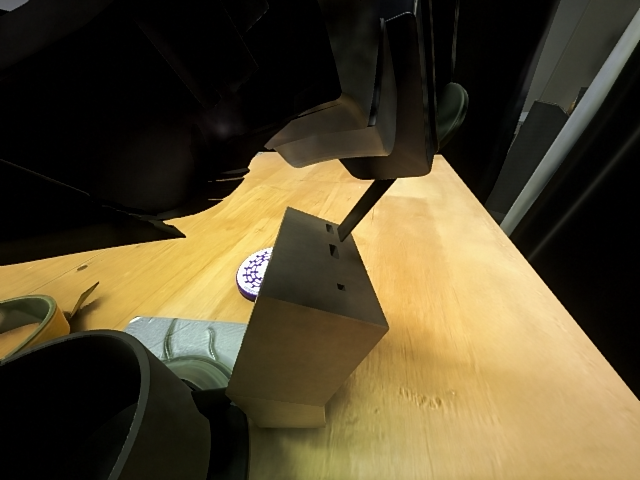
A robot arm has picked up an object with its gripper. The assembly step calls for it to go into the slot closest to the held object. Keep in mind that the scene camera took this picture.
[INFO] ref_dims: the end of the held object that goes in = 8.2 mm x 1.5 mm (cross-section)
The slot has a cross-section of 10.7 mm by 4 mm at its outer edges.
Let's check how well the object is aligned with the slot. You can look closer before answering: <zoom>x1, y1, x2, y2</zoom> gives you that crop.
<zoom>290, 150, 430, 290</zoom>
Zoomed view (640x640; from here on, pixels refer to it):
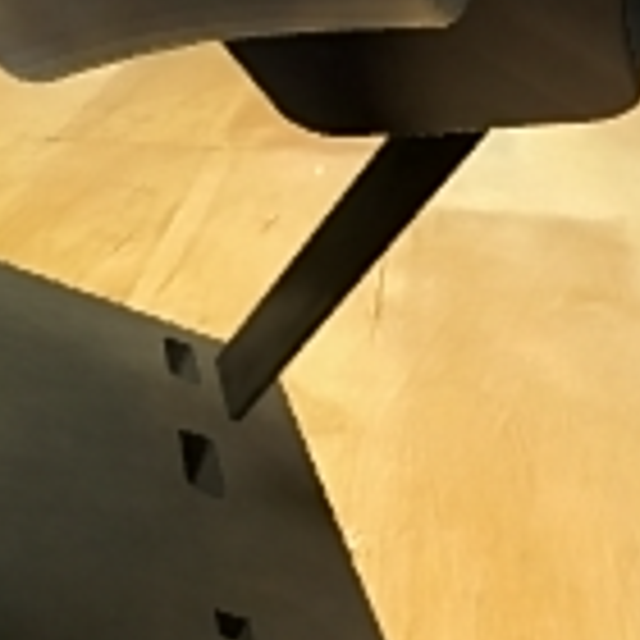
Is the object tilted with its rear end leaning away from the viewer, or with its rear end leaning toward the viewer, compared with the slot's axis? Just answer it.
Toward
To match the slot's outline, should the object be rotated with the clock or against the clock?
with
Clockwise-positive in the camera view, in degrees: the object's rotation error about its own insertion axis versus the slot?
-12°
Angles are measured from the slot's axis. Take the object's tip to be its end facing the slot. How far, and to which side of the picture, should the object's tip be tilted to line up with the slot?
10° to the right
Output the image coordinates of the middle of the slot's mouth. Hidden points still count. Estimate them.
(201, 462)
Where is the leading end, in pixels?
(222, 392)
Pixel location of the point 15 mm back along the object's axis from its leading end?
(323, 265)
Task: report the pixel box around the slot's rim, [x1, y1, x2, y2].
[178, 430, 227, 499]
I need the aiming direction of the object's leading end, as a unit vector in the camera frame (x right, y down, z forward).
[-0.47, 0.65, 0.59]
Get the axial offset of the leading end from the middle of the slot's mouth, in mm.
7.3 mm
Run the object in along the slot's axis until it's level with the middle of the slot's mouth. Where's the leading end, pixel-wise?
(189, 458)
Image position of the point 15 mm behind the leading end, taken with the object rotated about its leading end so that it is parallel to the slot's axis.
(300, 239)
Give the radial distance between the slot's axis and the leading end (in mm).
1.2 mm
